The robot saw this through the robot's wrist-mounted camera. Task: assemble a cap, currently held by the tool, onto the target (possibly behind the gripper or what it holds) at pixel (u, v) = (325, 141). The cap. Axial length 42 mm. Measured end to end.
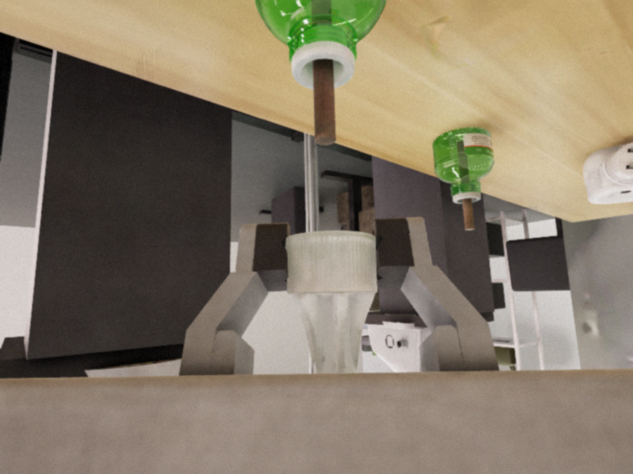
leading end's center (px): [329, 238]
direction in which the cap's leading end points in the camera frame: [-0.03, -0.99, 0.17]
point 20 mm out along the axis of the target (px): [327, 201]
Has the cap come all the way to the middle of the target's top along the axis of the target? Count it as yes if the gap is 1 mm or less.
no
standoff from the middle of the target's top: 31.2 mm
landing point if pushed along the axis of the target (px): [326, 145]
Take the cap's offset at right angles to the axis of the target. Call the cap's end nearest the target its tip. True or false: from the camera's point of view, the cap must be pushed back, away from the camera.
False
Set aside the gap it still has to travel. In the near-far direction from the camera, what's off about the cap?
It's too far from the camera.
